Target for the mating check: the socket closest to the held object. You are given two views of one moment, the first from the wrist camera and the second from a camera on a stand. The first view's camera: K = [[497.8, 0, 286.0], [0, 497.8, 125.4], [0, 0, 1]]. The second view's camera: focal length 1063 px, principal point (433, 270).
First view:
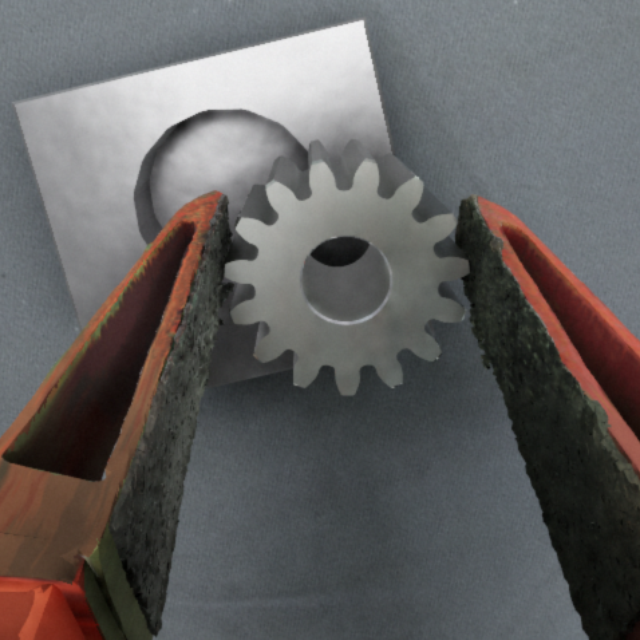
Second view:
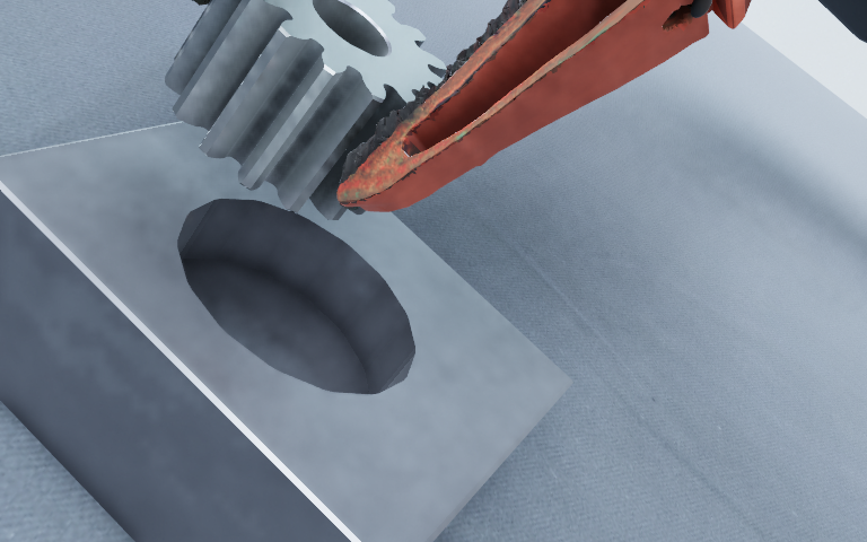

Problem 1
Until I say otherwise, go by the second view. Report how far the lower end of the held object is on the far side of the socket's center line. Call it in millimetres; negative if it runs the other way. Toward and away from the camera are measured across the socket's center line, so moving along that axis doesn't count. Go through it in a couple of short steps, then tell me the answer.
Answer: The second view: leading end at (273, 133), socket at (302, 290)
The first view: leading end at (336, 233), socket at (228, 202)
Let g be the gap along the axis, d the offset away from the second view's camera, and s the offset to the right in the second view
s ≈ -19.3 mm
In the second view it looks 19.6 mm out along the axis: 0.85 g + 0.53 d + 0.03 s = 19.6
In the first view it looks 24.7 mm across the axis (right is positive): 0.81 d - 0.59 s = 24.7
Solving: g = 13.5 mm, d = 16.4 mm
So: 16.4

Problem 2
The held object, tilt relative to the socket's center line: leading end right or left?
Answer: left

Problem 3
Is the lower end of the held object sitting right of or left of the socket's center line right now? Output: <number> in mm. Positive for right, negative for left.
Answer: -19.3

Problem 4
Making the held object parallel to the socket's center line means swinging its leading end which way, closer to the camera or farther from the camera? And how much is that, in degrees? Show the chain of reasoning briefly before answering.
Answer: Leading end at (273, 133)
20 mm back along its center line: (335, 48)
If it were straight, that would be at (332, 43)
The difference has a component of 1.2 px closer to the camera
At about 2.09 px/mm, that's 1.2 / 2.09 = 0.6 mm
Its tail end leans asin(0.6 / 20) = 2° that way, so its leading end points farther from the camera
So: closer, 2°

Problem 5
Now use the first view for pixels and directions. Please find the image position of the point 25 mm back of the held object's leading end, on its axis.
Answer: (345, 280)

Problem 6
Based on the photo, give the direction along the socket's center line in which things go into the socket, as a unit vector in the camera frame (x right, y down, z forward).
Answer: [-0.02, -0.11, 0.99]

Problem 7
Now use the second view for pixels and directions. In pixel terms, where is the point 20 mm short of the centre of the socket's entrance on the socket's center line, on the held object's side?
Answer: (363, 206)

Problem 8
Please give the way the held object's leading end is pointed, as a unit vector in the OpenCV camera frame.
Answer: [-0.59, 0.66, 0.47]

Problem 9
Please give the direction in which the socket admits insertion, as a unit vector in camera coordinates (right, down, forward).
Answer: [-0.56, 0.70, 0.45]

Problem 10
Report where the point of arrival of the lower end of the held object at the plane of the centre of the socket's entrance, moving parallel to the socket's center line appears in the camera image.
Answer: (237, 190)

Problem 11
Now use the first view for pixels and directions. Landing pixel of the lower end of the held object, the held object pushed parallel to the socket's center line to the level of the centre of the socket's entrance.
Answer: (330, 215)

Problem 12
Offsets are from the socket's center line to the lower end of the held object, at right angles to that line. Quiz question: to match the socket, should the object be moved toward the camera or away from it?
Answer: Toward it

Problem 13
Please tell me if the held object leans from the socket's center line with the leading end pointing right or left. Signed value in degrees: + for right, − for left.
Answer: 3
